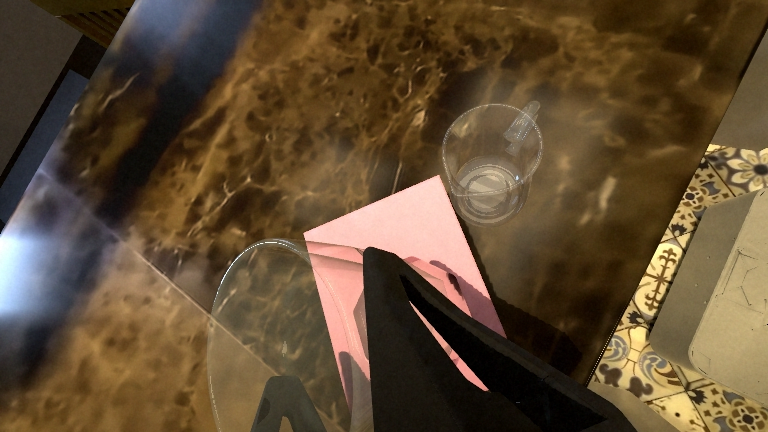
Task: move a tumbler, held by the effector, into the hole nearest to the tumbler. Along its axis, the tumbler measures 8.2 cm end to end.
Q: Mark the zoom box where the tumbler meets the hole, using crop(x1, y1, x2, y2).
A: crop(260, 102, 590, 432)
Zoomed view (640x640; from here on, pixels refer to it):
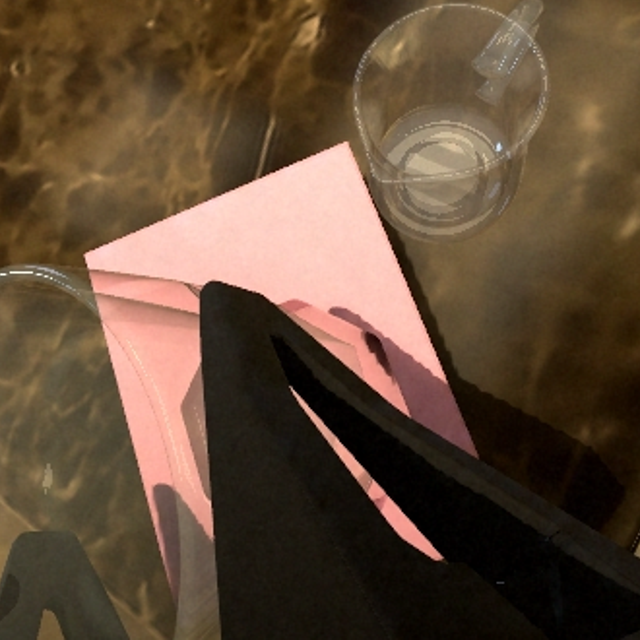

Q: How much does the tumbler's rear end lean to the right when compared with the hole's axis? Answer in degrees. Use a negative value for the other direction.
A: -20

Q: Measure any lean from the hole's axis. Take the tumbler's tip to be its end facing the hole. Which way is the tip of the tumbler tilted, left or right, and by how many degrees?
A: Right, 20 degrees

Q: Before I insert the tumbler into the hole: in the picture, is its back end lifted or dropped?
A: Dropped

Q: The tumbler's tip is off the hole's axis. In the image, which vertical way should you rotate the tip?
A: Down

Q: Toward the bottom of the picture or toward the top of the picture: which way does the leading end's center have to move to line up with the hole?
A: Down

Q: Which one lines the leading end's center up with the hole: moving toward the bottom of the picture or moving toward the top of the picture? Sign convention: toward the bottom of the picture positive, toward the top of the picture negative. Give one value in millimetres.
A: 2.1

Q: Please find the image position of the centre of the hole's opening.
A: [290, 418]

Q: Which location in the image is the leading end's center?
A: [281, 422]

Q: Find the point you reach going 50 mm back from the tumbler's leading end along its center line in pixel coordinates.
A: [147, 462]

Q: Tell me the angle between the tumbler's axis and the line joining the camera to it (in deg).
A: 35°

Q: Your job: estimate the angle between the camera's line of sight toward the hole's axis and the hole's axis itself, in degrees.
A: 14°

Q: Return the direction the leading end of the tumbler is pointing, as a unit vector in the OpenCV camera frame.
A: [0.60, 0.10, 0.79]

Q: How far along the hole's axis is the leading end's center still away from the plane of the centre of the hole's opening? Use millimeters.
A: Can't tell exactly when looking along the axis: roughly 20 to 41 mm. A side view would help.

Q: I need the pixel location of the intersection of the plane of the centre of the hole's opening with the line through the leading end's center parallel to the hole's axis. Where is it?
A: [301, 412]

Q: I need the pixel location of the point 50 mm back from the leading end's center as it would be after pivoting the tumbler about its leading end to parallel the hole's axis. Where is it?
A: [220, 454]
